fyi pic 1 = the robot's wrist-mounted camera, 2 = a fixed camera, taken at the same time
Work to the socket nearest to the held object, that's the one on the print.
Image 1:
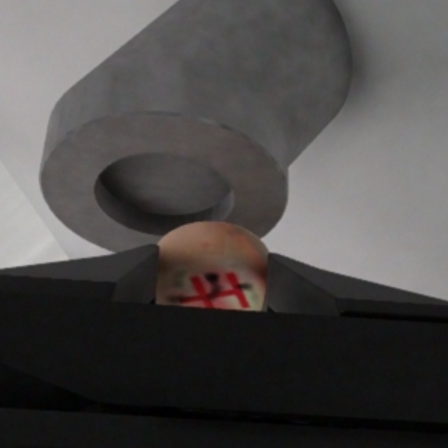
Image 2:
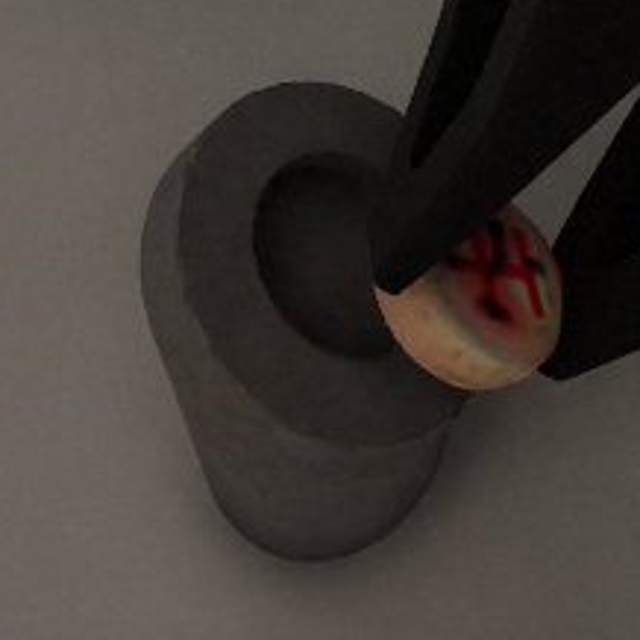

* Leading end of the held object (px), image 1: x=212, y=257
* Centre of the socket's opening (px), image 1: x=164, y=197
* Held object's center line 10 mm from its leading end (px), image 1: x=210, y=294
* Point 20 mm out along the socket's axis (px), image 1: x=157, y=274
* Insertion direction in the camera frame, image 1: [0.02, -0.85, 0.53]
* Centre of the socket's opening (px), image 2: x=347, y=250
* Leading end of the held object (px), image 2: x=448, y=296
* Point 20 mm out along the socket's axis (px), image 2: x=419, y=205
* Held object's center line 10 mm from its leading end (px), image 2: x=490, y=267
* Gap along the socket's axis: 12 mm
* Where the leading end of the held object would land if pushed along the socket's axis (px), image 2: x=404, y=318
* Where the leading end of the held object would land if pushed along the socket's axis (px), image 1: x=214, y=214
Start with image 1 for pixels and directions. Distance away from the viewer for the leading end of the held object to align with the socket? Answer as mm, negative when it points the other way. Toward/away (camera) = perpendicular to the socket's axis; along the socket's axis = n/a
-5
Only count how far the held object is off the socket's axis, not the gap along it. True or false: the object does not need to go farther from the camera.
True
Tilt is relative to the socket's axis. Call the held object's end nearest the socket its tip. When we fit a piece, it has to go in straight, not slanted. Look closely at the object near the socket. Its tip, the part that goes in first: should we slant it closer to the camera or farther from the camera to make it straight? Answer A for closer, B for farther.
A
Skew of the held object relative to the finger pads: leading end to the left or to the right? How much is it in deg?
0°
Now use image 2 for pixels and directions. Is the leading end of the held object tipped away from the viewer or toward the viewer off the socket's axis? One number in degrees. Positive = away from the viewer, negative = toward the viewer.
-6
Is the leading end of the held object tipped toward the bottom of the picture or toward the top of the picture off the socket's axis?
Down
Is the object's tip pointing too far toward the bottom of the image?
Yes
